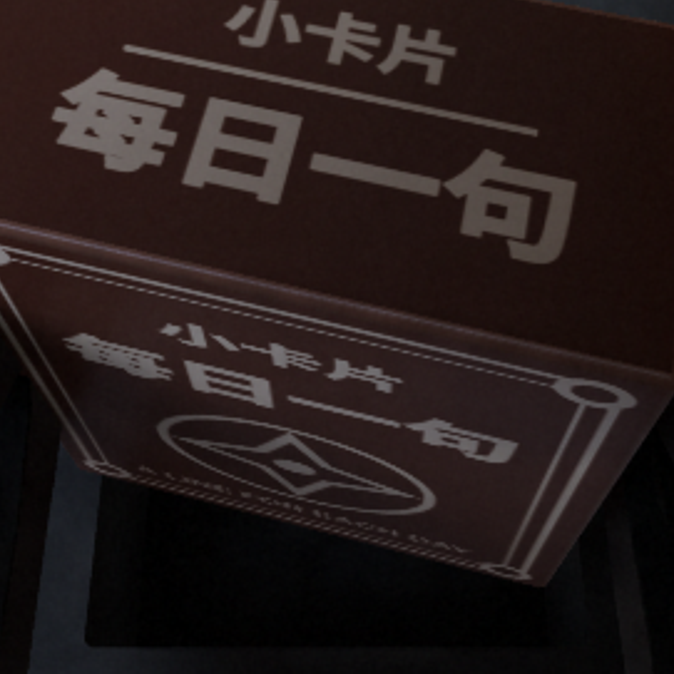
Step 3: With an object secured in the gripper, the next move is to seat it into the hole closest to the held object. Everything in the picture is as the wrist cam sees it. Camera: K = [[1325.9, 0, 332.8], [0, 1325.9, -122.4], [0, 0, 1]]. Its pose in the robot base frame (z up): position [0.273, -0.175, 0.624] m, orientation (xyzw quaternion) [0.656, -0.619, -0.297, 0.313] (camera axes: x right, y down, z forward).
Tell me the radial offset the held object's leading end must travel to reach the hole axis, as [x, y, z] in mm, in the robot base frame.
[0.0, 0.0, 4.6]

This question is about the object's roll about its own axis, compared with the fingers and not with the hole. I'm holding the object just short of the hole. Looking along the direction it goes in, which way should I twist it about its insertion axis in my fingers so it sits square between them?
Counterclockwise

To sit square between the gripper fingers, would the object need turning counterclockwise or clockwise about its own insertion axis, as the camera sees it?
Counterclockwise

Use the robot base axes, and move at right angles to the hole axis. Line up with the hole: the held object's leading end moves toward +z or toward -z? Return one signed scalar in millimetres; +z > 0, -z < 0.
4.6

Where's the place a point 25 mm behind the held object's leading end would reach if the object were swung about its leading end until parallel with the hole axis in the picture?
(323, 293)

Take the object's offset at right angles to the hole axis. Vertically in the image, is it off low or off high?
High

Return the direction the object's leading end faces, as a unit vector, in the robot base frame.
[-1.00, -0.07, -0.04]

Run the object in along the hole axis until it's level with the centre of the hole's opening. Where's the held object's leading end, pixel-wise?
(335, 447)

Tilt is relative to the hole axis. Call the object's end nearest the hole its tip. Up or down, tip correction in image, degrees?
Down 2°

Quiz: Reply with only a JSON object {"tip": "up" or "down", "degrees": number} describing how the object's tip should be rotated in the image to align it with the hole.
{"tip": "down", "degrees": 2}

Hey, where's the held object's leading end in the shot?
(332, 405)

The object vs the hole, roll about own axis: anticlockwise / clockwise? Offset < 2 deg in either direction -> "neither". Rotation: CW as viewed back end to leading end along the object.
clockwise

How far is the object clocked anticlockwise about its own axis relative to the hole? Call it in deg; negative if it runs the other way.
-13

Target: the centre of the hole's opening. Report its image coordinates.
(335, 499)

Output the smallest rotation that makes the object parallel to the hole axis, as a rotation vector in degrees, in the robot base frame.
[0, 2, 1]

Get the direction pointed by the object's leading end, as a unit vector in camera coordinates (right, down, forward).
[0.01, 0.60, 0.80]

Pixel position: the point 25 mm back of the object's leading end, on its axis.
(327, 305)

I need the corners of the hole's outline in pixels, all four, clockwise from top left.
(112, 369), (560, 367), (589, 647), (83, 647)

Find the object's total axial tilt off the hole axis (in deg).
2 deg
